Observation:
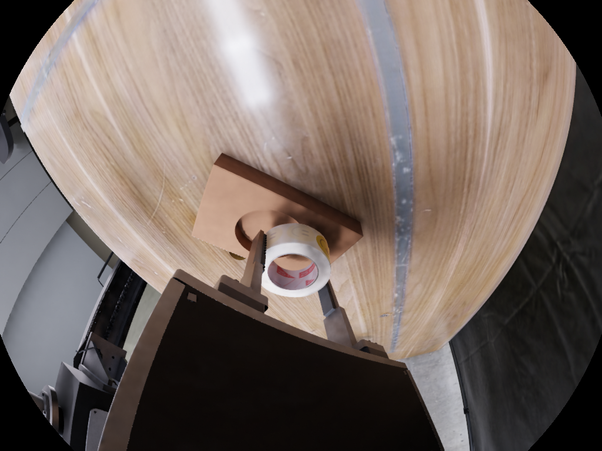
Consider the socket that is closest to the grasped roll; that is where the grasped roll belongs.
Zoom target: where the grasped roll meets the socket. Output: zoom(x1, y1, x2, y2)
zoom(210, 100, 440, 330)
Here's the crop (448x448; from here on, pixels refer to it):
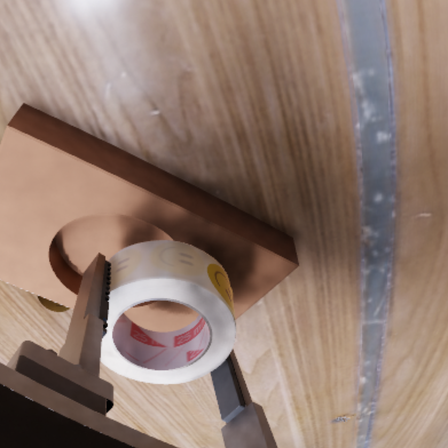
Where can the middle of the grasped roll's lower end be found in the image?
(164, 295)
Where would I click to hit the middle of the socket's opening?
(116, 266)
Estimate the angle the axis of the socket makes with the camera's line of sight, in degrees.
48 degrees
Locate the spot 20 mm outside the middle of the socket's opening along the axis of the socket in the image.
(110, 296)
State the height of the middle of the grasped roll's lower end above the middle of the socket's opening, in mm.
16 mm
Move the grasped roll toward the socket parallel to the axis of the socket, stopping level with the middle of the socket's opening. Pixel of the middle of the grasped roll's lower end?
(165, 271)
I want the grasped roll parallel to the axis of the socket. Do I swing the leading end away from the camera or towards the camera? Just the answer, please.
towards
